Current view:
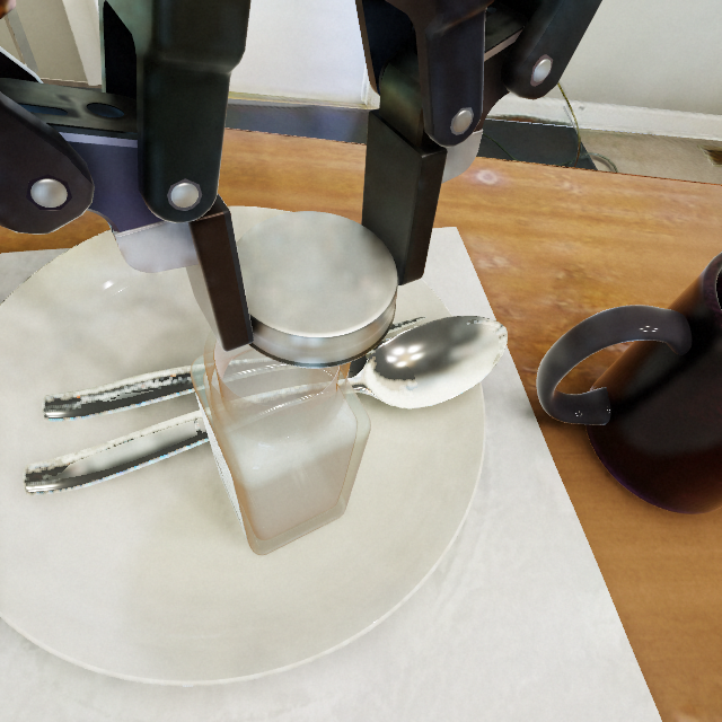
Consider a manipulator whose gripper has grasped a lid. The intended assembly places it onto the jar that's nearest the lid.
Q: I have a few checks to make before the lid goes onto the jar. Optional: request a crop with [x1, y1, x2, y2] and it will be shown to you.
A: [100, 180, 460, 540]
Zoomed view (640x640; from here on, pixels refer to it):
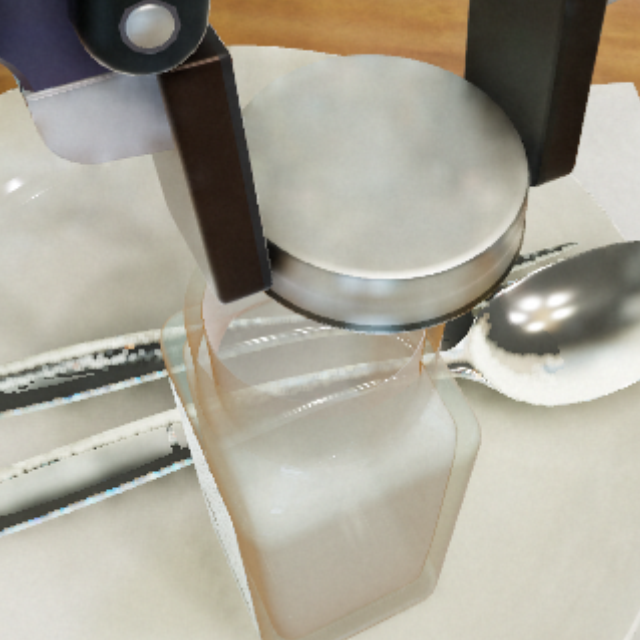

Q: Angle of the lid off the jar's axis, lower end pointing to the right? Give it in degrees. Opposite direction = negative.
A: 0

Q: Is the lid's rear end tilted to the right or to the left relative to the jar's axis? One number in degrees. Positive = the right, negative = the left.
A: 0

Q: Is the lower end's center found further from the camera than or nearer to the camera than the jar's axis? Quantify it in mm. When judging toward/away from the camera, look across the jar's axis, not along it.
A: 12 mm further

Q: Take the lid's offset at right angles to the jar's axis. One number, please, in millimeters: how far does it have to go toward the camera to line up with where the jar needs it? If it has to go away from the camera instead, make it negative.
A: +12 mm

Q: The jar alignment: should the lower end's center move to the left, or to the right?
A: left

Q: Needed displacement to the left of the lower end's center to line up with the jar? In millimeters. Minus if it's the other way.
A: 8

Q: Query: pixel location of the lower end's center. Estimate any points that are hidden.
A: (377, 209)

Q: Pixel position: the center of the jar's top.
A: (317, 302)

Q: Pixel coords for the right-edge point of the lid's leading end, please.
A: (524, 214)

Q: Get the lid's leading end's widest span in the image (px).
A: 300

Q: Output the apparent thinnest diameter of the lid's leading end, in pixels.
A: 231

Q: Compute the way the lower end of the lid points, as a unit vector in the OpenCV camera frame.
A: [-0.12, 0.54, 0.83]

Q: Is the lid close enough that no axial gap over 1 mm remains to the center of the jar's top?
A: no

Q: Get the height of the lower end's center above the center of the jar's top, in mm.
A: 6

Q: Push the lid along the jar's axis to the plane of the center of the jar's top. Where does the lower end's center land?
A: (375, 236)

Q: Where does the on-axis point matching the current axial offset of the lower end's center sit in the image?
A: (316, 277)

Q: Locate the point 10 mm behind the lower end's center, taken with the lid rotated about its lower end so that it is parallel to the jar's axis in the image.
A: (380, 163)
